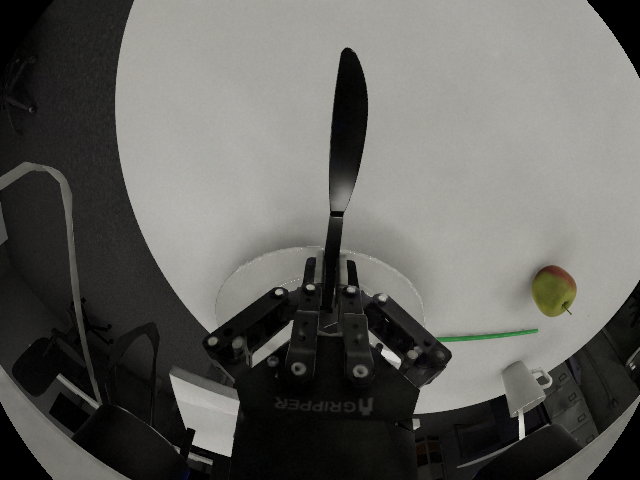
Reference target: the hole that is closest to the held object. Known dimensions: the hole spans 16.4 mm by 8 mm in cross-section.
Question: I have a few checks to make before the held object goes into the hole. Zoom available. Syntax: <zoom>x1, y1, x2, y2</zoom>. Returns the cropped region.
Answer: <zoom>290, 220, 390, 320</zoom>
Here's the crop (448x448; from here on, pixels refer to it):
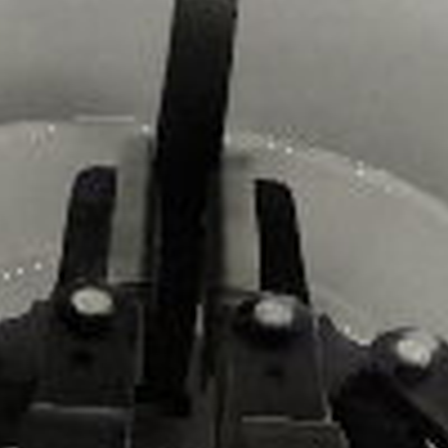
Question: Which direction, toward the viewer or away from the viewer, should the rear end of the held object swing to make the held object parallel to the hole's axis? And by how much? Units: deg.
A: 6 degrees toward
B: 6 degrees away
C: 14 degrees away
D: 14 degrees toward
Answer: C
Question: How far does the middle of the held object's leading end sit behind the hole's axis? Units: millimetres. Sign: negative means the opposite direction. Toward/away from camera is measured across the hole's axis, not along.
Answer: -1
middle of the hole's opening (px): (153, 402)
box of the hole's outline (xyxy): [114, 386, 192, 418]
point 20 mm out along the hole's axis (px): (164, 334)
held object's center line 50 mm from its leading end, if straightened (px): (183, 207)
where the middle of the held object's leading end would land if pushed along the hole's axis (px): (153, 404)
